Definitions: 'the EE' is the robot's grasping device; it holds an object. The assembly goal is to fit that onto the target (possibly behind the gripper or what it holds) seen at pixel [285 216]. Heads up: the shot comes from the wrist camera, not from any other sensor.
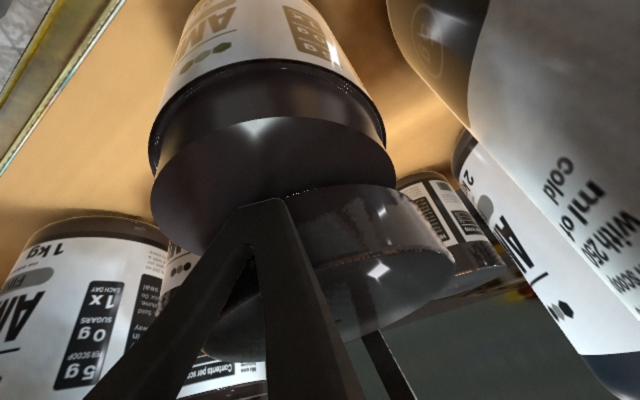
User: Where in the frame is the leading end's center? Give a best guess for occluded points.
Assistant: (320,261)
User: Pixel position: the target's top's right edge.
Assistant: (394,195)
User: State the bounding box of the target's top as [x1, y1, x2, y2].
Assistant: [151, 115, 396, 265]
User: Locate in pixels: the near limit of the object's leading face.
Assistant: (311,188)
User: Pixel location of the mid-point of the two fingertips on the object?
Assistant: (317,262)
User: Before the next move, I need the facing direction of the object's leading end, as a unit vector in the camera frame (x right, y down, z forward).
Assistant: [-0.26, -0.72, 0.64]
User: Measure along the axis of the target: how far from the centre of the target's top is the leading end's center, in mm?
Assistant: 9.6 mm
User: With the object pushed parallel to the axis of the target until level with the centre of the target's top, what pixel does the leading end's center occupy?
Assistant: (315,242)
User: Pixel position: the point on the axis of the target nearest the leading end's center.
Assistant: (289,239)
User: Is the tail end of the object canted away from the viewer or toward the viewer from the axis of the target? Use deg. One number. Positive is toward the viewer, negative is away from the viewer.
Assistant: 5
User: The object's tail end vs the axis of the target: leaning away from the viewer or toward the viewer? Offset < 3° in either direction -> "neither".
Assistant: Toward
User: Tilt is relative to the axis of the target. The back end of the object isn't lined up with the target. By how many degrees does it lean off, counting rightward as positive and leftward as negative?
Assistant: +4°
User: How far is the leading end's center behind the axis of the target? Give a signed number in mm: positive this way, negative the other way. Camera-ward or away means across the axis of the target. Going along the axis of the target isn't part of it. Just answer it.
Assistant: 25.5
